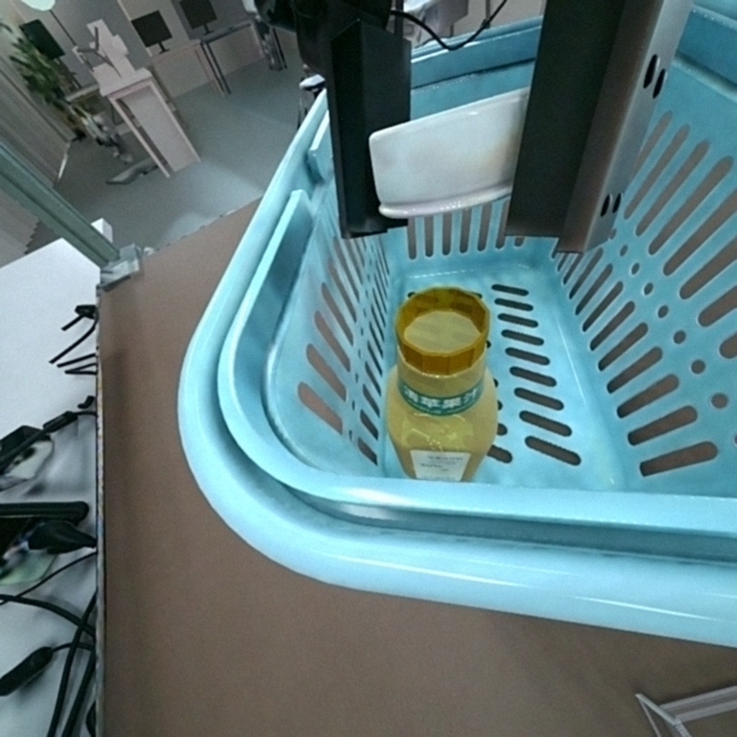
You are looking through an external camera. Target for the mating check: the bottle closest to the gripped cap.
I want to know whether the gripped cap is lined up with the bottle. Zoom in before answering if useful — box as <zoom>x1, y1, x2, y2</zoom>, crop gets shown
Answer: <zoom>230, 0, 590, 360</zoom>
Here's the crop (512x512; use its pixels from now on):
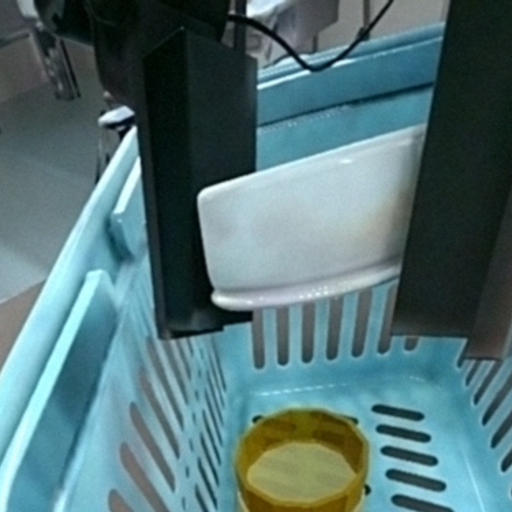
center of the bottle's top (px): (299, 453)
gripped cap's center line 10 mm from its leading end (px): (310, 212)
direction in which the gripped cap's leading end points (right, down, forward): [0.22, 0.74, 0.63]
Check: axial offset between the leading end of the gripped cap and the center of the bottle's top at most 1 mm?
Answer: no
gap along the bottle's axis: 35 mm
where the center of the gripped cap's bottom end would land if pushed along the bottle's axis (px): (306, 413)
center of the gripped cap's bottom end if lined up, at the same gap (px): (303, 320)
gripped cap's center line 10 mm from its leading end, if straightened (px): (315, 216)
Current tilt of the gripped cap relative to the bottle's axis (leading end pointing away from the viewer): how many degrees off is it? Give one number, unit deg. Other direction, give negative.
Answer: -17
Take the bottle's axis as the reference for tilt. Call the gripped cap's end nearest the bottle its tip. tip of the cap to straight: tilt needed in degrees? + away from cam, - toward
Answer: +17°
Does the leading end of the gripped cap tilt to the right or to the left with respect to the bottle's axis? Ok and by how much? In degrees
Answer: right, 5 deg
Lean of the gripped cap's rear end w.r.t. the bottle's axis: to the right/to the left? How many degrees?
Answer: left, 5 deg
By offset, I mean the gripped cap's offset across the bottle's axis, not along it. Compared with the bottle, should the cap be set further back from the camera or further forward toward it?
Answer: Further forward
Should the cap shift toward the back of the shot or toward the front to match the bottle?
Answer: Toward the front
